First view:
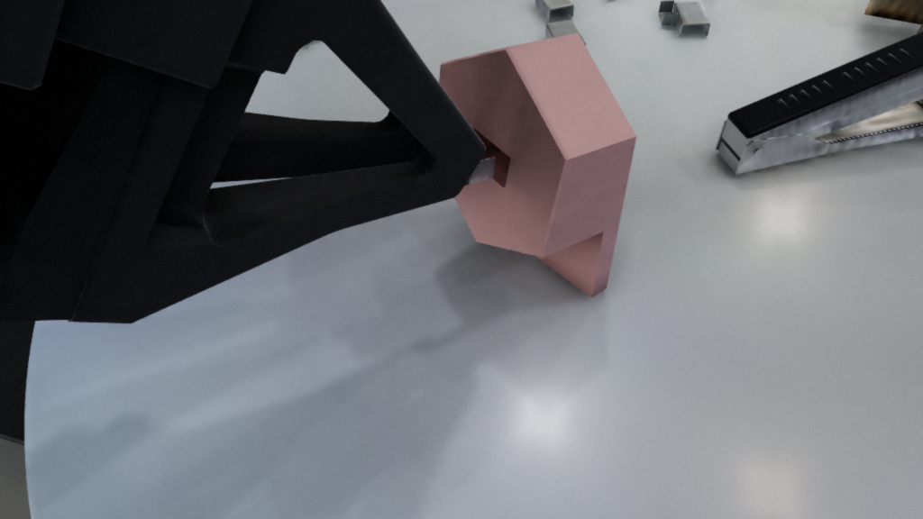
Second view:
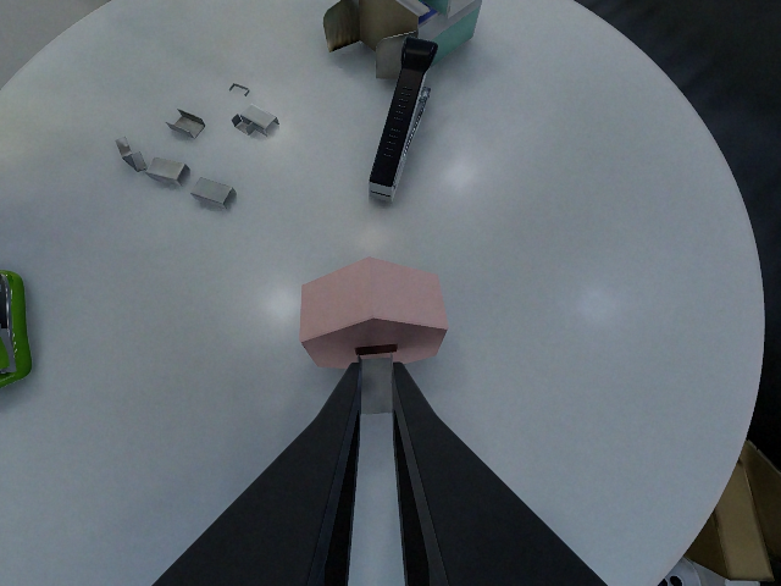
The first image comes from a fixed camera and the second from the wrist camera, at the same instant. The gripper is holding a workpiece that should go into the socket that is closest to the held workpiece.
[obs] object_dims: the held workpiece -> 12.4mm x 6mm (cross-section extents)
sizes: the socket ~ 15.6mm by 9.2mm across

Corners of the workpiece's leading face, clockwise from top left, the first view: x=467, y=137, x=495, y=157, x=493, y=179, x=466, y=159
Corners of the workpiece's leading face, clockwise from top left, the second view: x=357, y=354, x=391, y=352, x=393, y=357, x=360, y=359
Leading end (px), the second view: x=375, y=356
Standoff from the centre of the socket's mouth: 2.4 mm
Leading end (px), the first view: x=480, y=158
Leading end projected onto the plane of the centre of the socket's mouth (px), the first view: x=487, y=156
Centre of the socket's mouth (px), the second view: x=376, y=349
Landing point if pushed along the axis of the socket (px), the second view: x=375, y=349
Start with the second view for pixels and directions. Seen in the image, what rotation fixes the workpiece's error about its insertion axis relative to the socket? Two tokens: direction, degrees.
clockwise 7
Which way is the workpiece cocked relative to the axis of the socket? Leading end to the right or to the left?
Right
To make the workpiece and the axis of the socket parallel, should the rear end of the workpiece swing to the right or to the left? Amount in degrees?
4° right
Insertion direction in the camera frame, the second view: [-0.10, -0.87, 0.49]
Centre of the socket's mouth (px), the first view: x=488, y=157
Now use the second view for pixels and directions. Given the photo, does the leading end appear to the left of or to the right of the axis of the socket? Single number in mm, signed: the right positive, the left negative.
-0.5
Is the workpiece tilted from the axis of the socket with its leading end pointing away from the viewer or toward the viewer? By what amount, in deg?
1° away
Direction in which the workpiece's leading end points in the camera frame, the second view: [-0.03, -0.86, 0.51]
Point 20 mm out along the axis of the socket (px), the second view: x=380, y=406
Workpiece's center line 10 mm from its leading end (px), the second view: x=375, y=383
